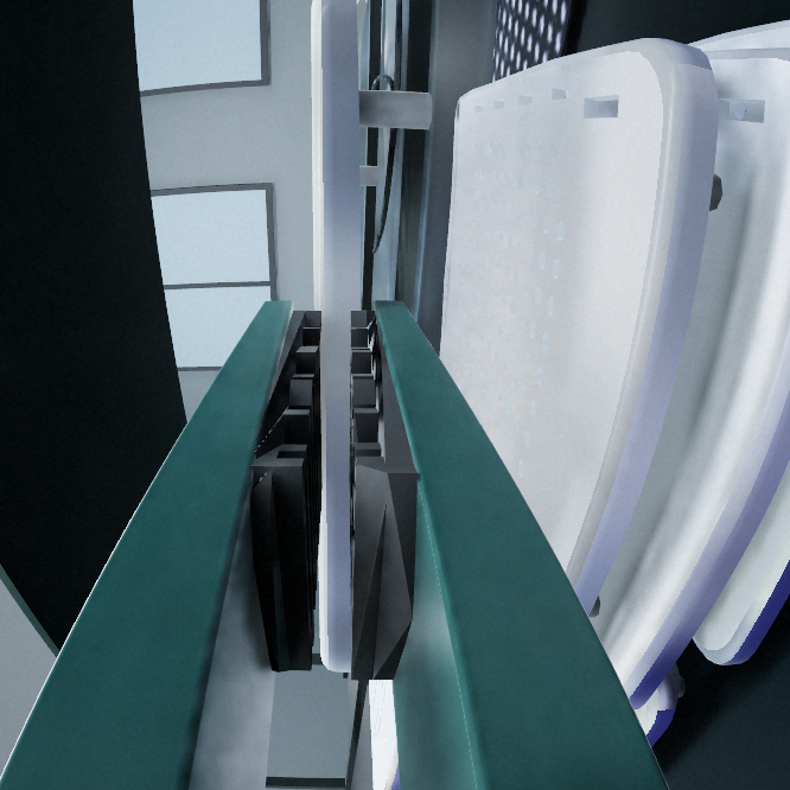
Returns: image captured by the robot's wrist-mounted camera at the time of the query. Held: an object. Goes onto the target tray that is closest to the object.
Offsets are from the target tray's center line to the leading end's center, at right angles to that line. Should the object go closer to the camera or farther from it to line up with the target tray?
Closer

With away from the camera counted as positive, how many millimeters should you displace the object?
-9.8 mm

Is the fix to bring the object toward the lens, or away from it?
Toward the lens, 9.8 mm.

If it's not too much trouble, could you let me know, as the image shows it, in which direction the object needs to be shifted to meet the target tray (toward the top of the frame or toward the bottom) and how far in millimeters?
Toward the bottom of the frame, 0.8 mm
